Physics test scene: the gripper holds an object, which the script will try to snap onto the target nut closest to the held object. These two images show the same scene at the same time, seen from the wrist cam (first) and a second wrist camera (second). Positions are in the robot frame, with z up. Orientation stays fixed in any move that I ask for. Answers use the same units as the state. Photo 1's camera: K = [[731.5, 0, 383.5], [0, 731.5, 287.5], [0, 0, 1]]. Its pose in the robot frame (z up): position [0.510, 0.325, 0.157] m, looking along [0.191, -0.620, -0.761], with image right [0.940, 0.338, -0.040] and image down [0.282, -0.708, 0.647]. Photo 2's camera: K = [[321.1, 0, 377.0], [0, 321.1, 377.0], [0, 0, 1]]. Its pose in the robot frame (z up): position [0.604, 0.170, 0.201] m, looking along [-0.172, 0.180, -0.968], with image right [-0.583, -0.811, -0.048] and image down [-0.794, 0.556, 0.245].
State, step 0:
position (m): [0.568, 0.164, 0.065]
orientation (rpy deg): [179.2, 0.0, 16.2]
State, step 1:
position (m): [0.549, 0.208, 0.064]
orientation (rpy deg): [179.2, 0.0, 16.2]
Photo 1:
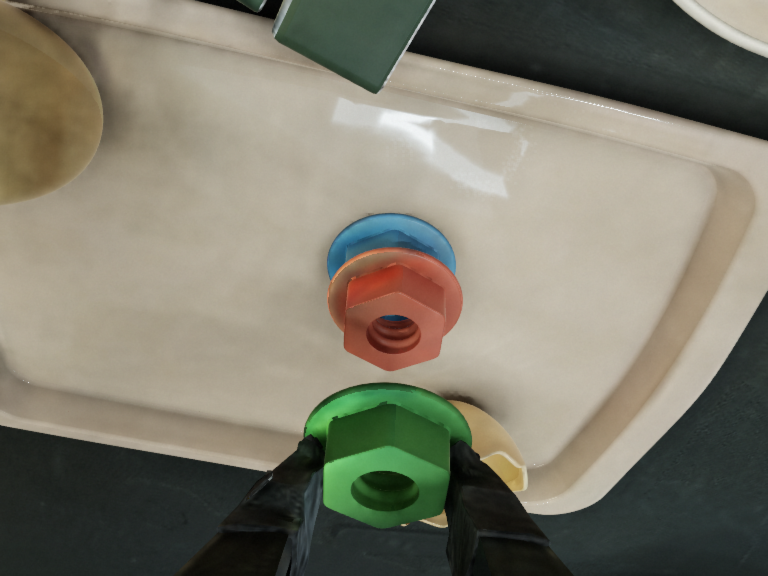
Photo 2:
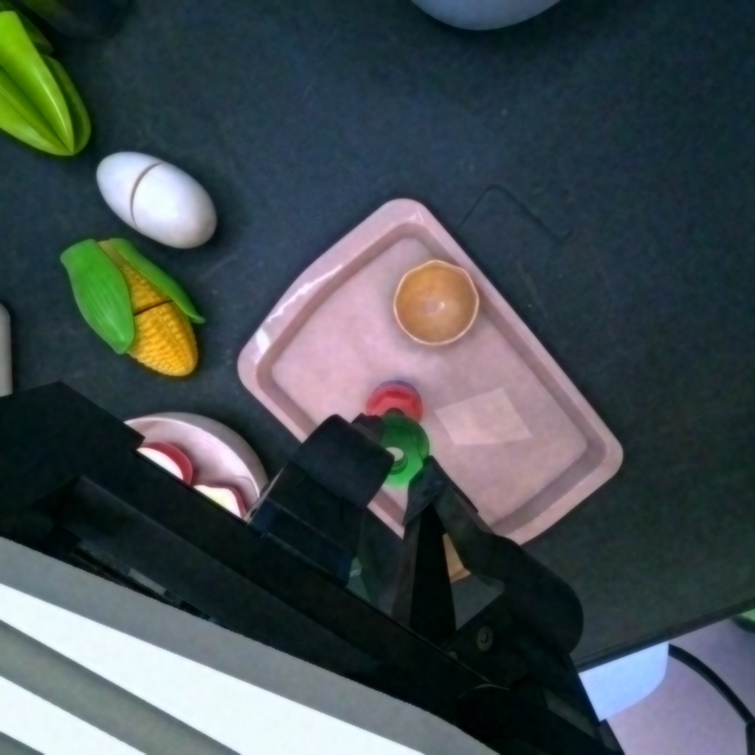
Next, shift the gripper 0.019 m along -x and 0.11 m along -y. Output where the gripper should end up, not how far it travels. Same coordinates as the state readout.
[0.530, 0.098, 0.064]
